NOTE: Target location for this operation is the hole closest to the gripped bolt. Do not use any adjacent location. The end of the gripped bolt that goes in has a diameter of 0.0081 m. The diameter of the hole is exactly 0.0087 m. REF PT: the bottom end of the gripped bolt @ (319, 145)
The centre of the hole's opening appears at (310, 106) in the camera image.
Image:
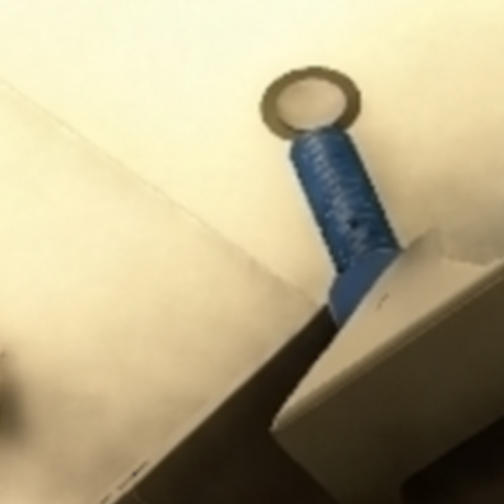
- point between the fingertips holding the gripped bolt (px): (404, 285)
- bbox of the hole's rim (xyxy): [275, 78, 345, 132]
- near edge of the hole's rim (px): (306, 79)
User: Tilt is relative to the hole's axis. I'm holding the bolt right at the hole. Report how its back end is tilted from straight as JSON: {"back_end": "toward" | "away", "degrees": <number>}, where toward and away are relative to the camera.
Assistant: {"back_end": "away", "degrees": 13}
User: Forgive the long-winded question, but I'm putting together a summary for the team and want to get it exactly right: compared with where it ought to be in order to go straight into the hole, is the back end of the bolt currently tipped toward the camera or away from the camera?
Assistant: Away
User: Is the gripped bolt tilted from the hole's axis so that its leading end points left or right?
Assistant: left
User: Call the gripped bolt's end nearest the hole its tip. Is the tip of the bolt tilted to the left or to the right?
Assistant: The tip is tilted to the left.
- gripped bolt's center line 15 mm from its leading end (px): (361, 243)
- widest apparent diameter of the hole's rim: 71 px
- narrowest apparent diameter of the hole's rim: 54 px
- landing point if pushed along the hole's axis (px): (317, 130)
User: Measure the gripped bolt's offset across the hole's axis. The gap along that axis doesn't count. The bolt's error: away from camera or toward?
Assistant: Away from the camera.
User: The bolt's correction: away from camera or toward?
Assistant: Toward the camera.
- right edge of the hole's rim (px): (346, 101)
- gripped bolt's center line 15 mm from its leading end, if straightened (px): (331, 231)
